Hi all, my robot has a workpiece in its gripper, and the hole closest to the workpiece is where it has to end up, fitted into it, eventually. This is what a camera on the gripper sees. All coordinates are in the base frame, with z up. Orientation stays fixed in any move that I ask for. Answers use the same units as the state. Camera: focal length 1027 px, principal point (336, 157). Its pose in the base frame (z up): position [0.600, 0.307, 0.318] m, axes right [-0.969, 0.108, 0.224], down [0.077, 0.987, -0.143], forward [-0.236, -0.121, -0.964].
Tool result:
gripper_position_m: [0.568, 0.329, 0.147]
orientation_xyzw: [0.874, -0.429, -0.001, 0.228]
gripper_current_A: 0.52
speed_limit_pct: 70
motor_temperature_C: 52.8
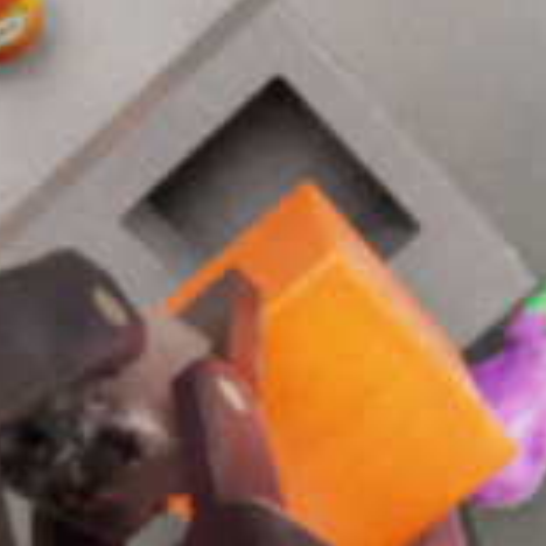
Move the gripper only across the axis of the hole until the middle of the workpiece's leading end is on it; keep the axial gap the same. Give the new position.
[0.571, 0.315, 0.153]
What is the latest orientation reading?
[0.874, -0.429, -0.001, 0.228]
